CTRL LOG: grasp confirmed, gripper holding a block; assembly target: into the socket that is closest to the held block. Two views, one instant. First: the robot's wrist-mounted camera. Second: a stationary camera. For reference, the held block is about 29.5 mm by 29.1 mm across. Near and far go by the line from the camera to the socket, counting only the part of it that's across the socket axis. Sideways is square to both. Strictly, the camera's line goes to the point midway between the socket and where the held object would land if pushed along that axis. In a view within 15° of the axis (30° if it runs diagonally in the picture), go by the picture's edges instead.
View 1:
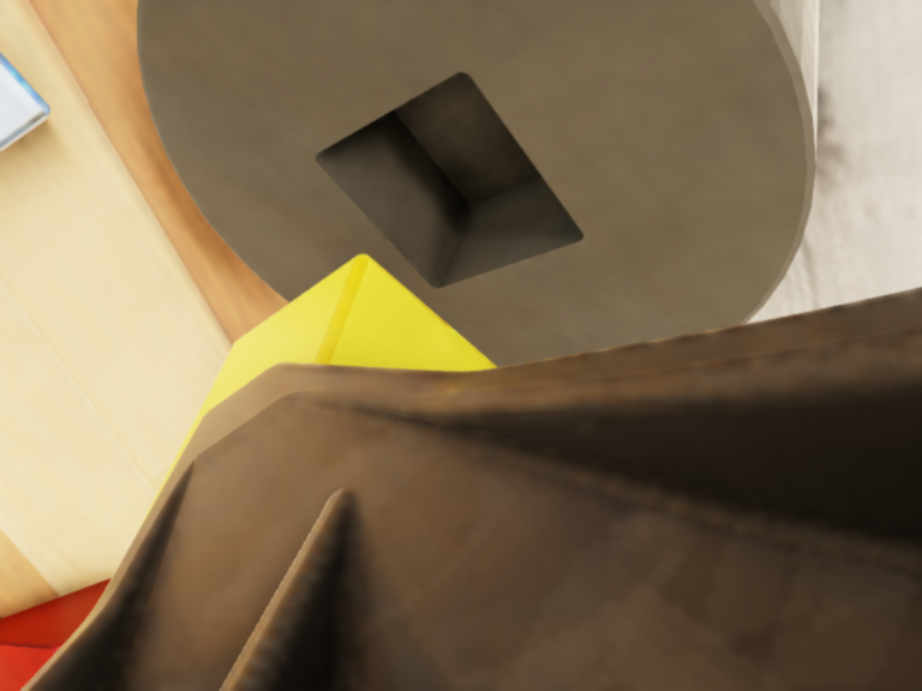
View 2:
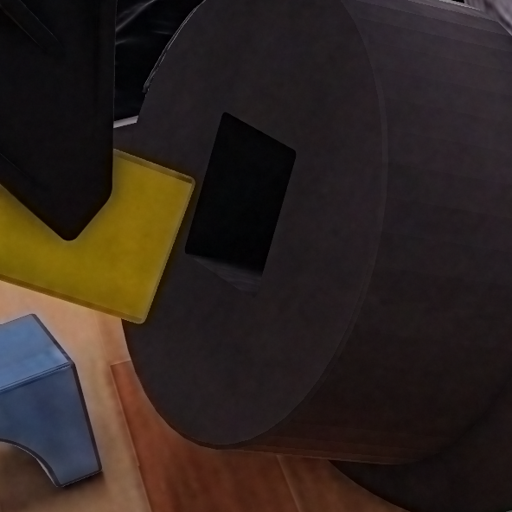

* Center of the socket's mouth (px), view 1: (446, 197)
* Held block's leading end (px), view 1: (373, 359)
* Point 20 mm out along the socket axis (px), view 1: (400, 293)
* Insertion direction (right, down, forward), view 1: [0.30, -0.76, 0.58]
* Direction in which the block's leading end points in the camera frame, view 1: [0.16, -0.73, 0.67]
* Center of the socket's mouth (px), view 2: (238, 203)
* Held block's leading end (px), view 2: (134, 237)
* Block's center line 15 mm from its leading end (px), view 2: (70, 215)
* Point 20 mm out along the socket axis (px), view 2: (153, 189)
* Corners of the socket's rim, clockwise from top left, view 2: (223, 110), (297, 151), (254, 300), (183, 252)
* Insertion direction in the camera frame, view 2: [0.79, 0.13, 0.60]
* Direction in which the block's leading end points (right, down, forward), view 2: [0.72, 0.27, 0.63]
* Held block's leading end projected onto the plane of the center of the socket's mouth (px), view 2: (241, 253)
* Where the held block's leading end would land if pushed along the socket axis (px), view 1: (430, 241)

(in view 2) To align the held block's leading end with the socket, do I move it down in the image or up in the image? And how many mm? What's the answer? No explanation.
Up, 9.7 mm

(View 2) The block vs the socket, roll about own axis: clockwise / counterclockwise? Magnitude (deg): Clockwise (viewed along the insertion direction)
Counterclockwise, 6.1°

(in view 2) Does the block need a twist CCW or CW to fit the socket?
It needs a 6.1° twist CW.

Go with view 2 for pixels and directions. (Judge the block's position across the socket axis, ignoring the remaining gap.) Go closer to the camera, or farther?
Farther.

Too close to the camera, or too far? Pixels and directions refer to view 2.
Too close.

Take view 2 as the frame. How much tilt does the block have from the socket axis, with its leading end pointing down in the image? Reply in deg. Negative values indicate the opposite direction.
8.9

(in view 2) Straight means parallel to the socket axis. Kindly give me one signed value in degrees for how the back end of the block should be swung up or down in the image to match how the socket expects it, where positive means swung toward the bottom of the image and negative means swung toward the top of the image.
+8.9°

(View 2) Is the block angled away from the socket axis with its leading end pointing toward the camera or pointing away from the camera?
Away
